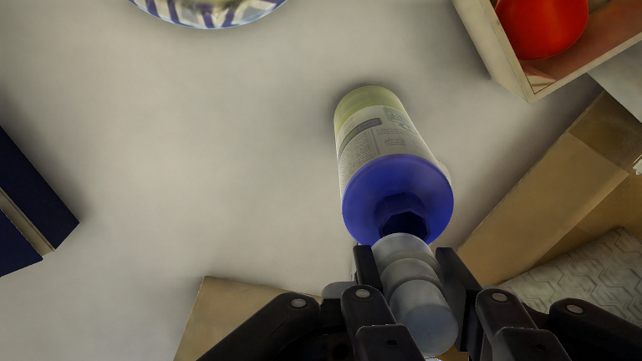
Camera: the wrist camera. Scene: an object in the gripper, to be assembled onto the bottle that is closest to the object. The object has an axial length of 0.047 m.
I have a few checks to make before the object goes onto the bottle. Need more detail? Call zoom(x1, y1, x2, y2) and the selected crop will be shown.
zoom(290, 121, 530, 361)
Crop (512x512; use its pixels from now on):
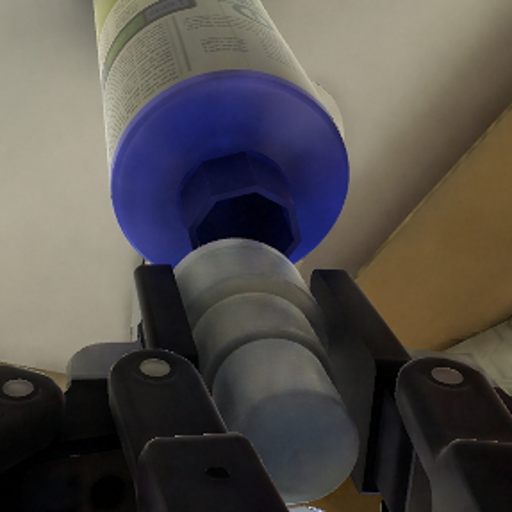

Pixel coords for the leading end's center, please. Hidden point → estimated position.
[232, 308]

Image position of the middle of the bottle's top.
[244, 235]

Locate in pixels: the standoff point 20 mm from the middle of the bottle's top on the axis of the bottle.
[264, 299]

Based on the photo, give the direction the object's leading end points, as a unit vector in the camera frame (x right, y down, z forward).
[0.00, -0.21, 0.98]

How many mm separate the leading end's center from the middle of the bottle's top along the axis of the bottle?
11.9 mm

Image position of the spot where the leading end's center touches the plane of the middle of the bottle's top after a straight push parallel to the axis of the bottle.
[222, 270]

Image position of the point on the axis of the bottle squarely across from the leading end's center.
[256, 272]

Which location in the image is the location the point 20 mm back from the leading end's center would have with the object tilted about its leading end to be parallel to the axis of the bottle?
[252, 383]

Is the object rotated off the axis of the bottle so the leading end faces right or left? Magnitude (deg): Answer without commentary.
4 deg left

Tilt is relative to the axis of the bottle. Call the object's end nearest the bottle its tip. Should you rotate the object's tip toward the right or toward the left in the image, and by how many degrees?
Toward the right, 4°

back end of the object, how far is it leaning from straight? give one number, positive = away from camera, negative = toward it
-14°

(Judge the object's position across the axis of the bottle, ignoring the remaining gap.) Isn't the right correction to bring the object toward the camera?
Yes
